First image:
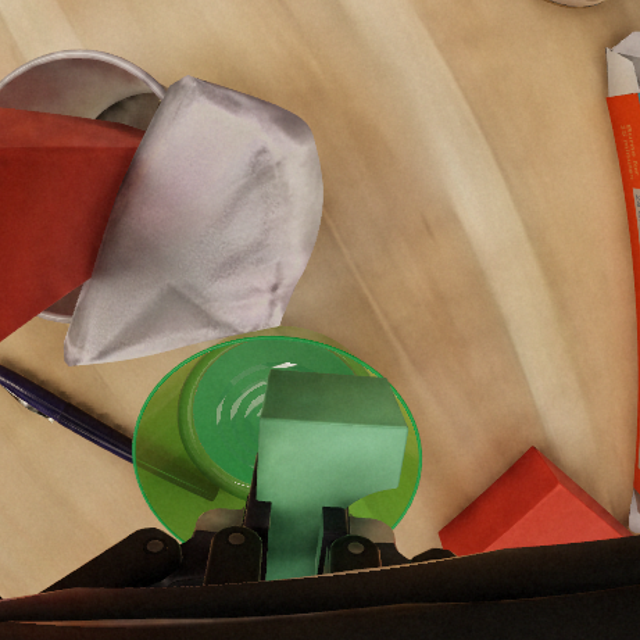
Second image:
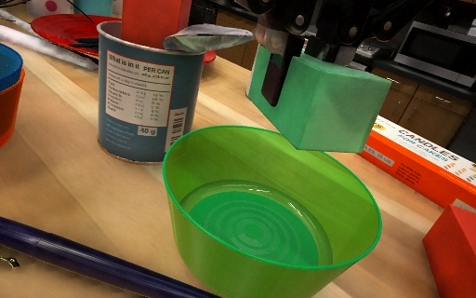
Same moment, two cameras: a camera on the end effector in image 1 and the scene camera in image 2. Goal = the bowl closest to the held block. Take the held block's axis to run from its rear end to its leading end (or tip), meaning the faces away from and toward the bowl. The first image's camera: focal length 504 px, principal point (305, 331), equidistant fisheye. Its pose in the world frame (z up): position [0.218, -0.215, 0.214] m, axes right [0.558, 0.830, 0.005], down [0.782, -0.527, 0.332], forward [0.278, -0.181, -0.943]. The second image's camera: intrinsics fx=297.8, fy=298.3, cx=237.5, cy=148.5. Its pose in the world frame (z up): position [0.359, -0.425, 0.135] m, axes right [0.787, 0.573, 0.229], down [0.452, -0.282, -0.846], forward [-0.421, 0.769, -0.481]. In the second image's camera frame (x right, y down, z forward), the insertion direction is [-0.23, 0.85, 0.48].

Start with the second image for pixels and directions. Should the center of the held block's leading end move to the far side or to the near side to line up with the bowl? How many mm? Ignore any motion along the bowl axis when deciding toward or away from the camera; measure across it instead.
near side, 24.7 mm
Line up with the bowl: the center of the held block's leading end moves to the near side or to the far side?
near side
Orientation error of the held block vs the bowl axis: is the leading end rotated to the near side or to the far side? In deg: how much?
near side, 3°
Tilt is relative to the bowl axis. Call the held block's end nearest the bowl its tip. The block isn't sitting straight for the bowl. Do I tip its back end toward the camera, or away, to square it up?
Toward
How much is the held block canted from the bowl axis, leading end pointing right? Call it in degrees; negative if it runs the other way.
3
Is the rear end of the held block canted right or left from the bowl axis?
left
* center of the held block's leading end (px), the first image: (318, 473)
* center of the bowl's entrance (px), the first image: (275, 475)
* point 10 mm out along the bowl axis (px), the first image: (274, 490)
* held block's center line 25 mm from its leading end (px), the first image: (320, 516)
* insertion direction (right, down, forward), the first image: [0.00, -0.33, 0.94]
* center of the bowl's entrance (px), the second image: (273, 176)
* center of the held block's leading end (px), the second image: (296, 122)
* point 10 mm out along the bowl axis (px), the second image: (278, 161)
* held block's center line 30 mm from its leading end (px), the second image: (312, 70)
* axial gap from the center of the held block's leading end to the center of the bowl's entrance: 25.0 mm
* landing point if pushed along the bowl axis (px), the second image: (283, 157)
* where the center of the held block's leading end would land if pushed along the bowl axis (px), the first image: (317, 436)
